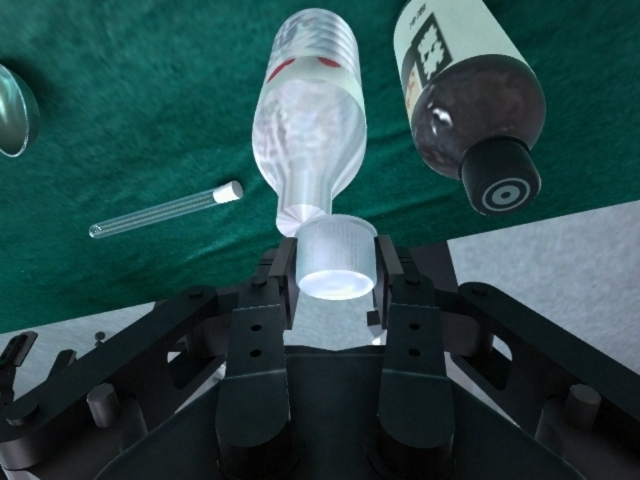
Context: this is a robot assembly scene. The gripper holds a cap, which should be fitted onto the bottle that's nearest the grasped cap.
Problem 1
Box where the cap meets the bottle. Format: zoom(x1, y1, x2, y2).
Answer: zoom(250, 120, 450, 320)
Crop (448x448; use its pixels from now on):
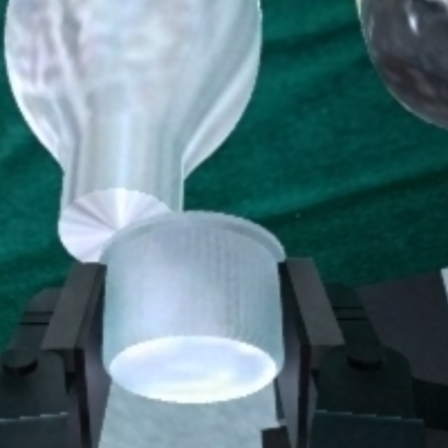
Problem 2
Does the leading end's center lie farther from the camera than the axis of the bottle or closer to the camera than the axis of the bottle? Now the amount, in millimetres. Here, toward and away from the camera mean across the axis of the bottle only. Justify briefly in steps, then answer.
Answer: Leading end at (192, 263), bottle at (120, 233)
Gap along the axis ≈ 17.5 mm
Pushed straight on, it lands at (191, 196)
Its miss has a component of 39.3 px closer to the camera
Scale that way ≈ 3.33 px/mm
Offset = 39.3 / 3.33 = 11.8 mm
=> Closer, 11.8 mm
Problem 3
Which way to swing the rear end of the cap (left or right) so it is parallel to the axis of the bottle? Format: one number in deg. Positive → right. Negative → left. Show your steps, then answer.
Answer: Leading end at (192, 263)
20 mm back along its center line: (192, 361)
If it were straight, that would be at (192, 352)
The difference has a component of 1.0 px right
At about 5.77 px/mm, that's 1.0 / 5.77 = 0.2 mm
Its rear end leans asin(0.2 / 20) = 1° that way, so its leading end points left
=> -1
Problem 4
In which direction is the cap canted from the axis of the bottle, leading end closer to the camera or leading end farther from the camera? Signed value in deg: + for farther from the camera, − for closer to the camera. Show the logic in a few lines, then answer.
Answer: If it were straight, the cap would be seen about 50° from end-on
It's seen about 59° from end-on
Its rear end leans 59 - 50 = 9° farther from the camera, so its leading end points closer to the camera
=> -9
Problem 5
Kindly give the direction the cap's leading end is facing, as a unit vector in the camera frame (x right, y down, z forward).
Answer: [0.02, -0.86, 0.51]
